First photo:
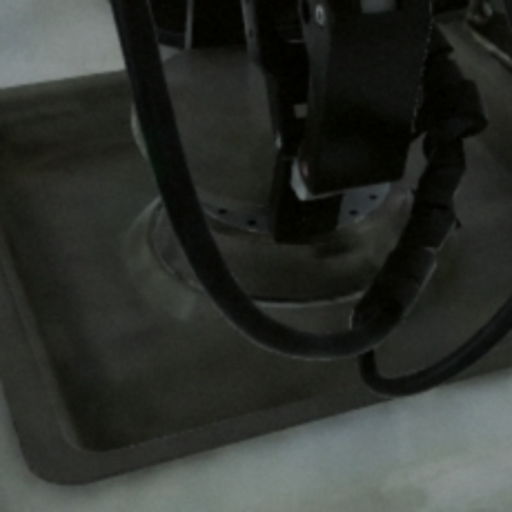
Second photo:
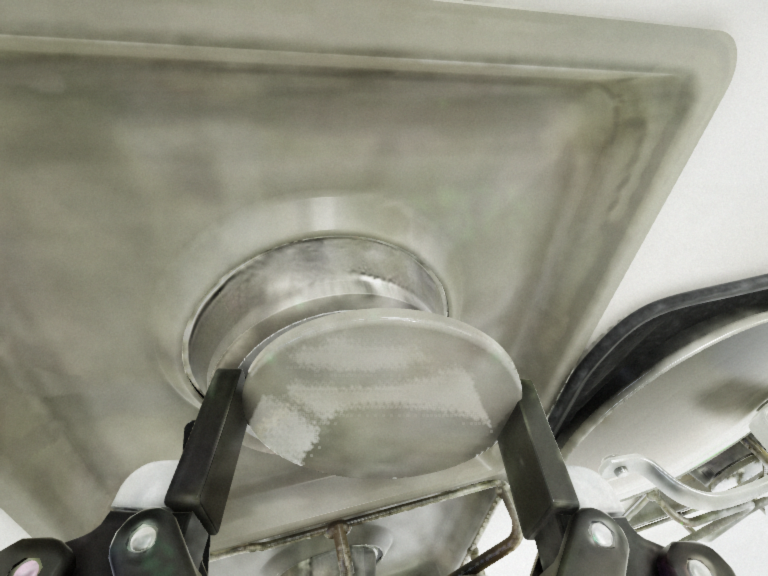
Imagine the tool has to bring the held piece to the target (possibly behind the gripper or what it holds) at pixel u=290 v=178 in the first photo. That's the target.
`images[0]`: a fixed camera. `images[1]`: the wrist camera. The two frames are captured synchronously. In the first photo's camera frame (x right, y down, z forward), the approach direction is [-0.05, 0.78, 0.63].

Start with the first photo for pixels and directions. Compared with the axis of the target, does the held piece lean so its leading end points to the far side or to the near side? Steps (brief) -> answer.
Leading end at (257, 128)
10 mm back along its center line: (260, 105)
If it were straight, that would be at (255, 101)
The difference has a component of 3.2 px to the near side
At about 1.41 px/mm, that's 3.2 / 1.41 = 2.3 mm
Its tail end leans asin(2.3 / 10) = 13° that way, so its leading end points to the far side
Final answer: Far side
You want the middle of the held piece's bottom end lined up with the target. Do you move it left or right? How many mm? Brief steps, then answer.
Leading end at (257, 128), target at (290, 178)
Gap along the axis ≈ 14.7 mm
Pushed straight on, it lands at (259, 166)
Its miss has a component of 31.2 px left
Scale that way ≈ 2.95 px/mm
Offset = 31.2 / 2.95 = 10.6 mm
Final answer: Right, 10.6 mm
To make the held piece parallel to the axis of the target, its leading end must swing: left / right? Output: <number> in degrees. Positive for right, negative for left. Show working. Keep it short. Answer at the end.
Leading end at (257, 128)
10 mm back along its center line: (260, 105)
If it were straight, that would be at (255, 101)
The difference has a component of 4.2 px right
At about 3.06 px/mm, that's 4.2 / 3.06 = 1.4 mm
Its tail end leans asin(1.4 / 10) = 8° that way, so its leading end points left
Final answer: 8
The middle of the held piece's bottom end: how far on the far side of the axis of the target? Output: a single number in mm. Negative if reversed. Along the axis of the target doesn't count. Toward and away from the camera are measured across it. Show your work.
The first photo: leading end at (257, 128), target at (290, 178)
The second photo: leading end at (382, 404), target at (337, 388)
Let g be the gap along the axis, d the offset away from the first photo's camera, and s the offset to the right in the first photo
s ≈ -10.6 mm
In the first photo it looks 16.6 mm out along the axis: 0.86 g + 0.51 d + 0.01 s = 16.6
In the second photo it looks 12.0 mm across the axis (right is positive): 0.88 d - 0.48 s = 12.0
Solving: g = 14.8 mm, d = 7.9 mm
Final answer: 7.9
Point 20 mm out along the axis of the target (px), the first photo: (289, 125)
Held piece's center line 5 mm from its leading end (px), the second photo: (382, 419)
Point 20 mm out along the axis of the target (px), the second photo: (350, 441)
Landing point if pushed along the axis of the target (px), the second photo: (370, 368)
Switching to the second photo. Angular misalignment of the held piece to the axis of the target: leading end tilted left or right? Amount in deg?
Right, 15°
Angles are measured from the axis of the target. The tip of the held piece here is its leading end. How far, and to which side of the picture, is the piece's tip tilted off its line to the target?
15° to the right
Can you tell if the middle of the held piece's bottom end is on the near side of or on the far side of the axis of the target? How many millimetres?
Near side, 4.8 mm
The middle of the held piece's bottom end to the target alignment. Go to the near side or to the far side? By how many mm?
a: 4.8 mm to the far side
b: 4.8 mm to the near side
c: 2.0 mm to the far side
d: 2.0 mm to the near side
a
